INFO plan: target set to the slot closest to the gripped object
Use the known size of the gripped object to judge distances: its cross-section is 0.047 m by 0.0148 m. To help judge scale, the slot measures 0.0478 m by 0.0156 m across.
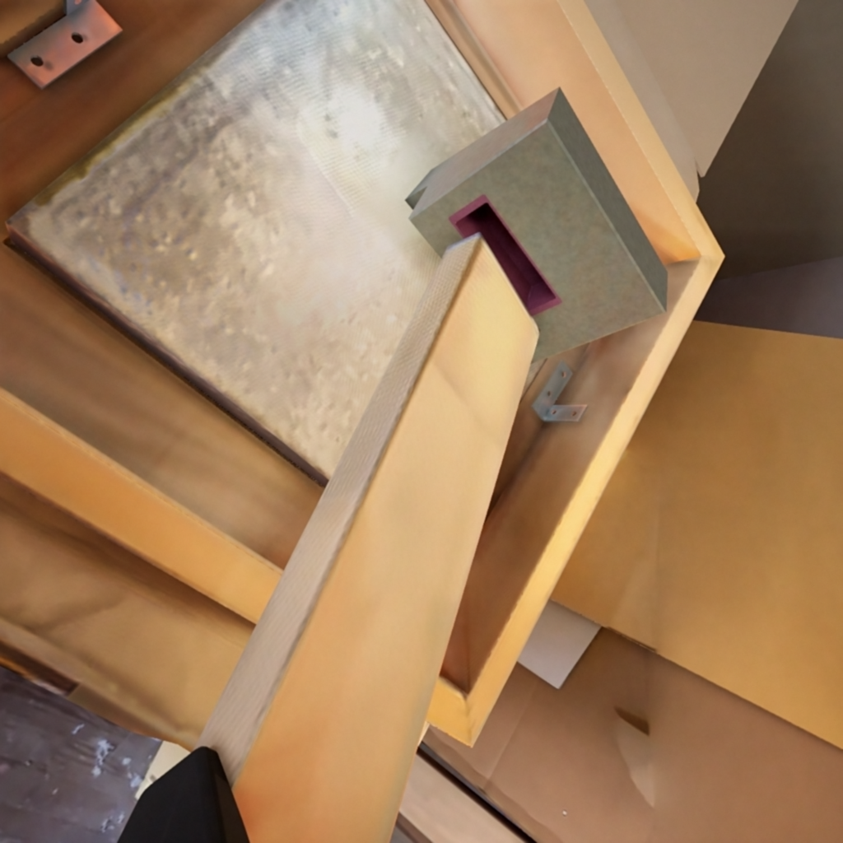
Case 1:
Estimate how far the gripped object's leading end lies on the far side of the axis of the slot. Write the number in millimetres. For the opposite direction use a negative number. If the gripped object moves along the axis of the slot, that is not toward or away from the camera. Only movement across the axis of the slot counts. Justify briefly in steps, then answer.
Leading end at (495, 289), slot at (507, 261)
Gap along the axis ≈ 15.4 mm
Pushed straight in, it lands at (504, 266)
Its miss has a component of 5.6 px away from the camera
Scale that way ≈ 2.2 px/mm
Offset = 5.6 / 2.2 = 2.5 mm
Final answer: +2.5

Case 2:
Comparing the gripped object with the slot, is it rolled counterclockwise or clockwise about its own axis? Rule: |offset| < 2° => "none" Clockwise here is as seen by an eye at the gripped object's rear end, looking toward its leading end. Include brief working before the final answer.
Across its leading end, its midline runs from (463, 238) to (524, 335)
Matched to the slot, that would run from (457, 241) to (530, 333)
So it's rolled about 6° clockwise
Final answer: clockwise

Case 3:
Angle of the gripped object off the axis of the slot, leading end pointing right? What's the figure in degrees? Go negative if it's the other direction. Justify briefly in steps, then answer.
Leading end at (495, 289)
50 mm back along its center line: (460, 383)
If it were straight, that would be at (462, 383)
The difference has a component of 1.5 px left
At about 3.12 px/mm, that's 1.5 / 3.12 = 0.5 mm
Its rear end leans asin(0.5 / 50) = 1° that way, so its leading end points right
Final answer: +1

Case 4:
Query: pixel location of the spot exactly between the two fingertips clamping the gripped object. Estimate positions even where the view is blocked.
(271, 806)

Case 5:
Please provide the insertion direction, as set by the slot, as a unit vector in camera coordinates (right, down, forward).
[0.30, -0.74, 0.60]

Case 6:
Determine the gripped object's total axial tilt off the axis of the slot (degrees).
1°
